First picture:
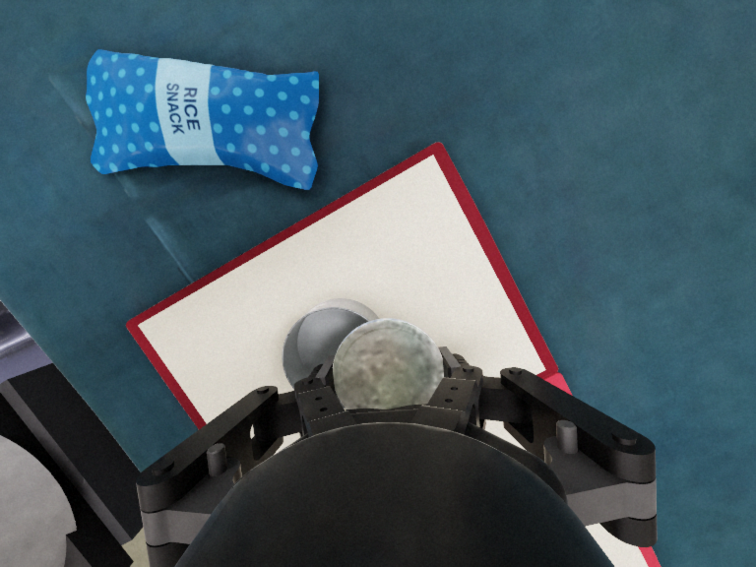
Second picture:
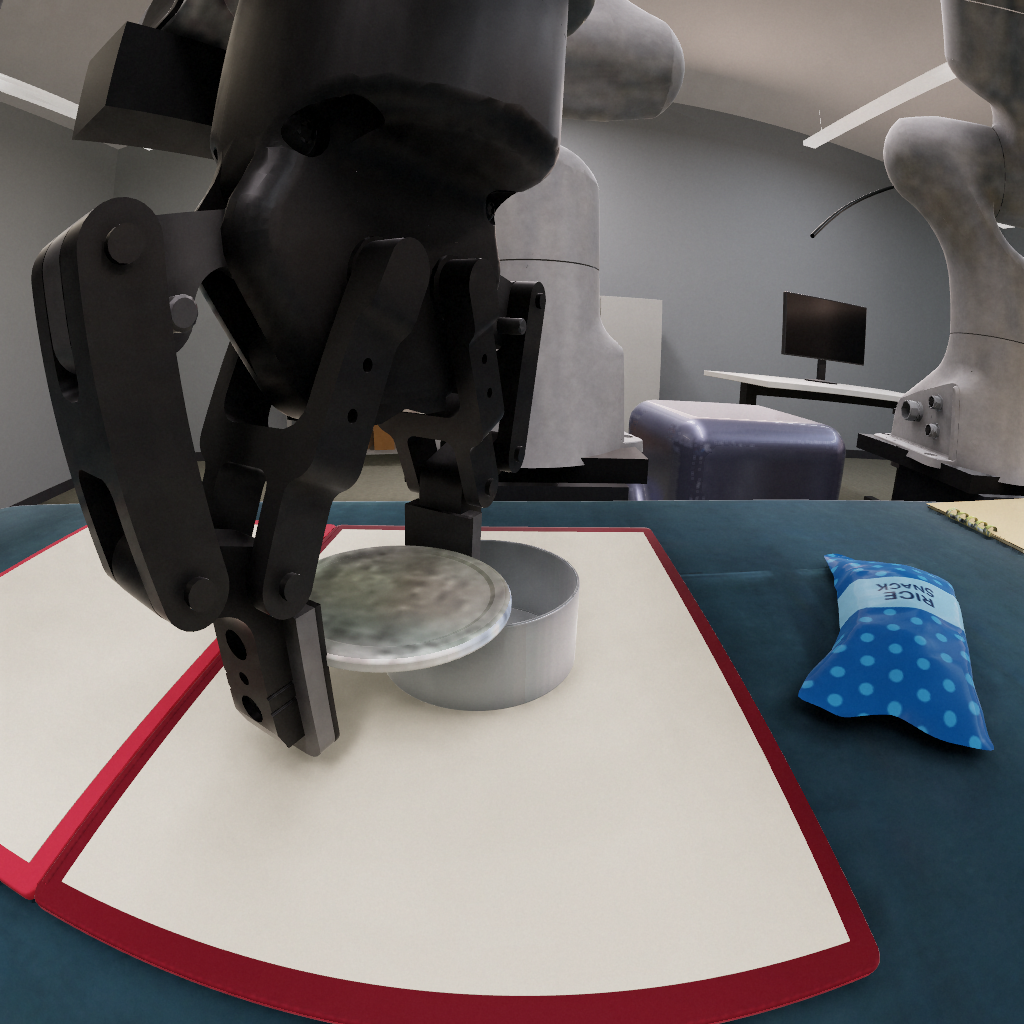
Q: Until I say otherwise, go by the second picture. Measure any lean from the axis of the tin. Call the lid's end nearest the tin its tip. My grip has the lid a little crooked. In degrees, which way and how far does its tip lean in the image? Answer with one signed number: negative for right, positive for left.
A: 2°
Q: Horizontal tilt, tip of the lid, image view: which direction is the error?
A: Left
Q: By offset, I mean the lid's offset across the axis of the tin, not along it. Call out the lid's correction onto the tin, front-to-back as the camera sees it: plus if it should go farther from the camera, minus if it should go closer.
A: +18.2 mm
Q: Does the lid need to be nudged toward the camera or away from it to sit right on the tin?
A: Away from it
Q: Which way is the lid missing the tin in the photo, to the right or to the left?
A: It's missing it to the left.
